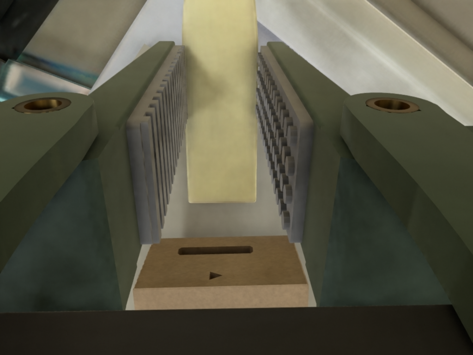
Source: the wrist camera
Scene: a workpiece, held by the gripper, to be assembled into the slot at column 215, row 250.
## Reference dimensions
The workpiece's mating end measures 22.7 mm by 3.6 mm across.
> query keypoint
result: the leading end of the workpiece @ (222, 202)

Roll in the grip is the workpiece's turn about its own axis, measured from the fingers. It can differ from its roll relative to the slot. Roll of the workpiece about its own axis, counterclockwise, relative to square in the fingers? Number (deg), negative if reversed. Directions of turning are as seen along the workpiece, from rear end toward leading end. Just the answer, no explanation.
1
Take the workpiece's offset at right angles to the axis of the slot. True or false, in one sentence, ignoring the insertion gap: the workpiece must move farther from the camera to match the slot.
False, it must not move farther from the camera.
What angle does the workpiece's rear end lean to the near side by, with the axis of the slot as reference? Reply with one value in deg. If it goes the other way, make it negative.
-3
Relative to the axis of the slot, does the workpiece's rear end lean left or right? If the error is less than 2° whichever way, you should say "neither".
neither
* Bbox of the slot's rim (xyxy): [177, 245, 253, 255]
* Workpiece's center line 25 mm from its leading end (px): (221, 127)
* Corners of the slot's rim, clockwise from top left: (179, 247), (252, 245), (253, 253), (177, 255)
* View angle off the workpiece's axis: 72°
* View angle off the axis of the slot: 62°
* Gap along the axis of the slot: 13.0 mm
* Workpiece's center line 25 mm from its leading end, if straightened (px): (220, 128)
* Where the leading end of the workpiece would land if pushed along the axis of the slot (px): (223, 237)
